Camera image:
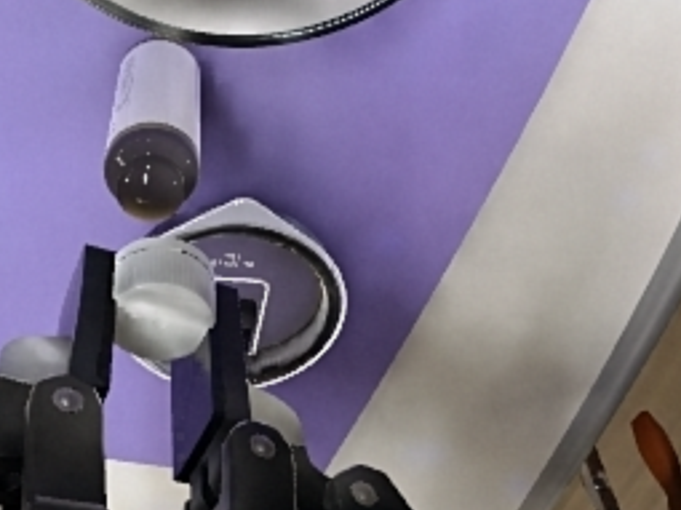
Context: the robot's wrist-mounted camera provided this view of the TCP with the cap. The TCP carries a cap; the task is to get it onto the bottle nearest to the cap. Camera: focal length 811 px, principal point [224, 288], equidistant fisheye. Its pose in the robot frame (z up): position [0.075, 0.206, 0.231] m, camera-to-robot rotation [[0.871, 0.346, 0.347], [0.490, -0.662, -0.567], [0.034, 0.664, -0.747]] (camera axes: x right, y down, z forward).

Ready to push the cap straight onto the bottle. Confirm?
No. Shift the cap 3.3 mm to the left and 4.7 mm away from the viewer. Then push it straight on.

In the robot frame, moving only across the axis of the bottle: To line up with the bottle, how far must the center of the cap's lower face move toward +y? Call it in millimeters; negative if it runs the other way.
-5.6

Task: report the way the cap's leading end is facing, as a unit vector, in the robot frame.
[-0.01, 0.02, -1.00]

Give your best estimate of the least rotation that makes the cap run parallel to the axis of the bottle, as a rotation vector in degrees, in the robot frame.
[-1, -1, 0]

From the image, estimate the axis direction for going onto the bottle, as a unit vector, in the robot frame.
[0.00, 0.00, -1.00]

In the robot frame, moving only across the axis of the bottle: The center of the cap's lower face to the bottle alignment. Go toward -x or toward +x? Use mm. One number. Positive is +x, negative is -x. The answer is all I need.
-1.1

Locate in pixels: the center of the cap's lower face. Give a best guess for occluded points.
[160, 277]

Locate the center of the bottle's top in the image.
[150, 195]

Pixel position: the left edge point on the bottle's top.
[116, 193]

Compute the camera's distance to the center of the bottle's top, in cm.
19.4 cm

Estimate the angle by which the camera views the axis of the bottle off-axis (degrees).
35°

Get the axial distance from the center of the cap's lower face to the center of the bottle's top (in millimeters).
35.1 mm

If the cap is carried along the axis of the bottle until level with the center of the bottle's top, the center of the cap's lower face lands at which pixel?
[164, 179]
